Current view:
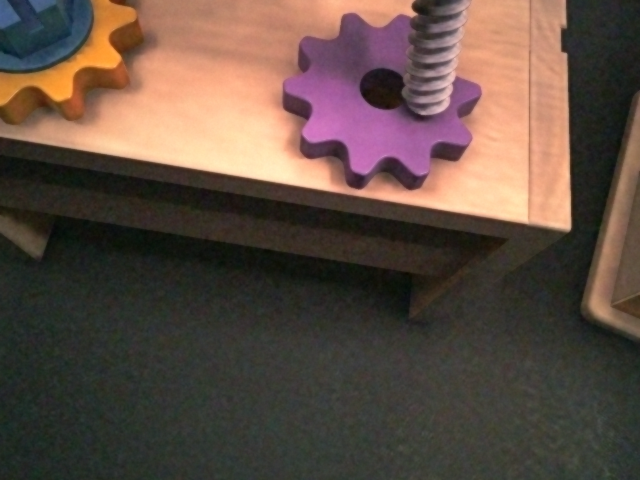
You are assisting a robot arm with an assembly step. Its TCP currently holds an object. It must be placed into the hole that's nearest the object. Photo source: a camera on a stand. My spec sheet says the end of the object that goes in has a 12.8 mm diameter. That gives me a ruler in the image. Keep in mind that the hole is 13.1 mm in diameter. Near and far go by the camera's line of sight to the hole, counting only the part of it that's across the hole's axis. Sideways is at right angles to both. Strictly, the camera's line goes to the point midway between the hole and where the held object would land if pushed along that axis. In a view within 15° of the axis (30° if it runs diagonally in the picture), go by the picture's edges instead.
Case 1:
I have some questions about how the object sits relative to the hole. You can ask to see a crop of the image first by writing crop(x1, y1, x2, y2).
crop(320, 0, 550, 230)
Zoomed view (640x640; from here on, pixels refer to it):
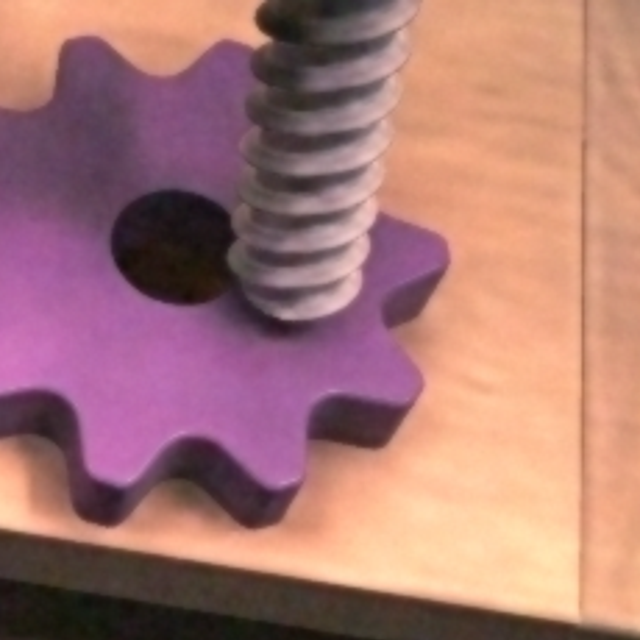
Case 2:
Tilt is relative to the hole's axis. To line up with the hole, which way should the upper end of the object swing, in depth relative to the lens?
Toward the lens
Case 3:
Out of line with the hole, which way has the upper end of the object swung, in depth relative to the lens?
Away from the lens
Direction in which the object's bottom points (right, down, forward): [0.03, 0.57, 0.82]
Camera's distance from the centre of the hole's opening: 15.2 cm
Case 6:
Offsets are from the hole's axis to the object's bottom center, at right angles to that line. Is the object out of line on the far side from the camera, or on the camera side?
On the camera side, 1.1 mm.
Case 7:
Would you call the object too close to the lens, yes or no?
Yes
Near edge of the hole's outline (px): (157, 299)
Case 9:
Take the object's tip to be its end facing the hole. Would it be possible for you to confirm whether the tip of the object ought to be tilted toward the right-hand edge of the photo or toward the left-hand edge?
It ought to be tilted toward the left-hand edge.
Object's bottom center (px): (300, 283)
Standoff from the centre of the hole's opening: 2.4 mm
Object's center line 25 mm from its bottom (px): (341, 40)
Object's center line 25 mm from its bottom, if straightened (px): (384, 97)
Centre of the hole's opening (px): (178, 246)
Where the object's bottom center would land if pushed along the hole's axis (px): (293, 297)
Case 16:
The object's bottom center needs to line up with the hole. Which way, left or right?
Left
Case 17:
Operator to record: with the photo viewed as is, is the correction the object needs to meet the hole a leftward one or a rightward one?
Leftward
